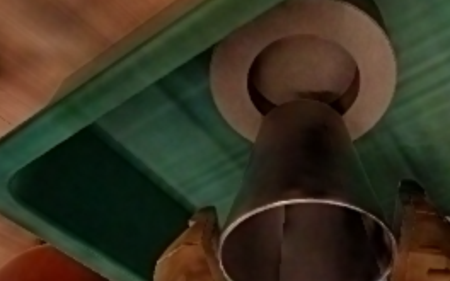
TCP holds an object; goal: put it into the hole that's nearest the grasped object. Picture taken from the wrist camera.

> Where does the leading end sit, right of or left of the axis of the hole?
left
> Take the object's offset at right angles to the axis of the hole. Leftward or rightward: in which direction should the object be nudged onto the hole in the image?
Rightward
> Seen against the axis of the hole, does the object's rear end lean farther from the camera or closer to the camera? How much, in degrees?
0 degrees
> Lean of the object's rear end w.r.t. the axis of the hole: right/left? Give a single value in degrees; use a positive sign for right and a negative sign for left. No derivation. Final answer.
-1
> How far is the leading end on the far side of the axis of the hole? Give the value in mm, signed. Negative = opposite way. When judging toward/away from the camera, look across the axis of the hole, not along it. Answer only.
25.0
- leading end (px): [302, 132]
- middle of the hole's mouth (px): [303, 85]
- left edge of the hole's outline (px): [247, 88]
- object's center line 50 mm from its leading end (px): [305, 207]
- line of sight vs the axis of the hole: 34 degrees
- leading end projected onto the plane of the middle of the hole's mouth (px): [302, 126]
